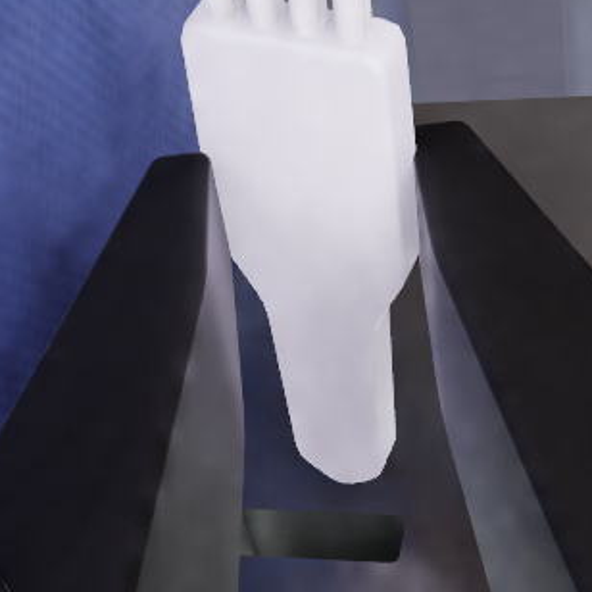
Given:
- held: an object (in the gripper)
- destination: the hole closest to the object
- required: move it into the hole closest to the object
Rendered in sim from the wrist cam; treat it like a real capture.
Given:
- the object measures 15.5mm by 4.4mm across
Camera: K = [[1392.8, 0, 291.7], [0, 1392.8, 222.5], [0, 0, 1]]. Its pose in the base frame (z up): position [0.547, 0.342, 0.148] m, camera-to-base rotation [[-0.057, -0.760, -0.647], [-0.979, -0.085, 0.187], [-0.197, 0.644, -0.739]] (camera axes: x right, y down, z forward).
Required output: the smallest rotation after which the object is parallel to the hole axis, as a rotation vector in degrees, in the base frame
[-1, 5, 6]
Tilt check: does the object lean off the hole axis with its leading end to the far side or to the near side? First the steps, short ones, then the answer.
If it were straight, the object would be seen about 42° from end-on
It's seen about 35° from end-on
Its rear end leans 42 - 35 = 7° to the near side, so its leading end points to the far side
Answer: Far side
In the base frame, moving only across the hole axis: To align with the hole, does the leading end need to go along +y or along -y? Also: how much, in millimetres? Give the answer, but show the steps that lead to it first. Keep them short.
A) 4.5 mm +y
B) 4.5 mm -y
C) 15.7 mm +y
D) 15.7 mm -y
Move right ≈ -4.6 mm, along [0.13, -0.92, -0.38]
Move to the far side ≈ 0.8 mm, along [-0.05, 0.37, -0.93]
y: -4.6 × -0.92 + 0.8 × 0.37 = 4.5 mm
Answer: A
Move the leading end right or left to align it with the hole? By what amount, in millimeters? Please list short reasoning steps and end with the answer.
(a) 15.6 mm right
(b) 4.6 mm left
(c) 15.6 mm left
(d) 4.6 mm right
Leading end at x=349, y=465, hole at x=315, y=534
Gap along the axis ≈ 8.9 mm
Pushed straight in, it lands at x=365, y=528
Its miss has a component of 49.6 px right
Scale that way ≈ 10.72 px/mm
Offset = 49.6 / 10.72 = 4.6 mm
Answer: b
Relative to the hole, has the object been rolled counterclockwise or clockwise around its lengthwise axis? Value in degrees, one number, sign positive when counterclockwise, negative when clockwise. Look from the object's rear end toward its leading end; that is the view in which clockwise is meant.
-12
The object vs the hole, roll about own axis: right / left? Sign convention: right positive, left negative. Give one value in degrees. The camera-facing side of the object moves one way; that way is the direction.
-12
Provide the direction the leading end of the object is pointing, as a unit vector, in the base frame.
[-0.99, -0.03, -0.09]
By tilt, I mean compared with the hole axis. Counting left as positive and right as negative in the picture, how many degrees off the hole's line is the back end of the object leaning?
-4°
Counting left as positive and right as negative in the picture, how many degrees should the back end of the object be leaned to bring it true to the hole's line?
4°
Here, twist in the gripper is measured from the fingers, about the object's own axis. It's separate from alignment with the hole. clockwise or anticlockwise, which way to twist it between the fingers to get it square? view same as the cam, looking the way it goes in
anticlockwise
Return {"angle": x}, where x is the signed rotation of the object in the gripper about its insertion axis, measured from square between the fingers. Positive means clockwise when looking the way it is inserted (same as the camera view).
{"angle": 26}
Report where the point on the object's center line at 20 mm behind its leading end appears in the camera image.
x=329, y=320
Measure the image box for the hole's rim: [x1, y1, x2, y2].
[225, 508, 406, 563]
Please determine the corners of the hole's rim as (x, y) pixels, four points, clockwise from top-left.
x=238, y=508, x=406, y=515, x=398, y=563, x=225, y=554
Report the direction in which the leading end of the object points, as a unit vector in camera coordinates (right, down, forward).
[0.11, 0.70, 0.71]
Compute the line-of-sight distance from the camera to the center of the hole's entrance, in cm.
13.4 cm
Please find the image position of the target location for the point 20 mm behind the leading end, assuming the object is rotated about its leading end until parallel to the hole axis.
x=308, y=302
